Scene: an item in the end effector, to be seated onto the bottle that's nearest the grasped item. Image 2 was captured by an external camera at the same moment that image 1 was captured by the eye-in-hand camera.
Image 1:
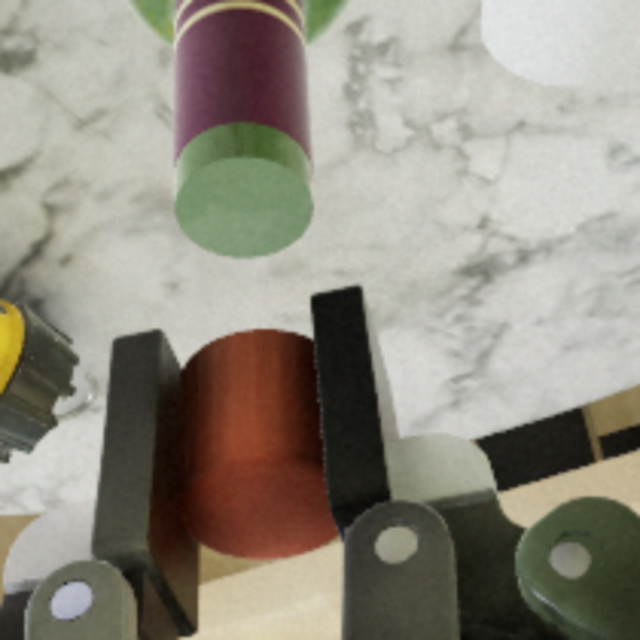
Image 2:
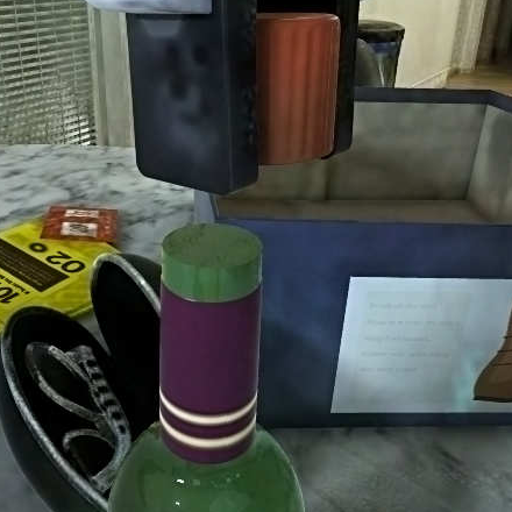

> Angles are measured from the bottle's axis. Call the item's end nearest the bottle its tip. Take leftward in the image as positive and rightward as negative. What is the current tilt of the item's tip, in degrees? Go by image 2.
-2°

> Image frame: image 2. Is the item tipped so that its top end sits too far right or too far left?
left

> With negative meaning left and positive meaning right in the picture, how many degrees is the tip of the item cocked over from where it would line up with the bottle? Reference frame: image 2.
2°

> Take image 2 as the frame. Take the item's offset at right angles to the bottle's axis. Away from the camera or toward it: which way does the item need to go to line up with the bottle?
away

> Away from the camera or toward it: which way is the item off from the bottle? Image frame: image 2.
toward

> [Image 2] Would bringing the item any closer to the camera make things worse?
Yes

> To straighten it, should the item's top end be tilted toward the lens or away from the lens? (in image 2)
Toward the lens, 3 degrees.

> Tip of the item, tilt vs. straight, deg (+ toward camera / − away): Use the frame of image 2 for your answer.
3°

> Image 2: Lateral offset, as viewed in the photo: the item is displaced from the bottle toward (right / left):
Right

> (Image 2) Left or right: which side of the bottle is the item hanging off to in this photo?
right

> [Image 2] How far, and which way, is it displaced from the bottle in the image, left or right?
8.8 mm right
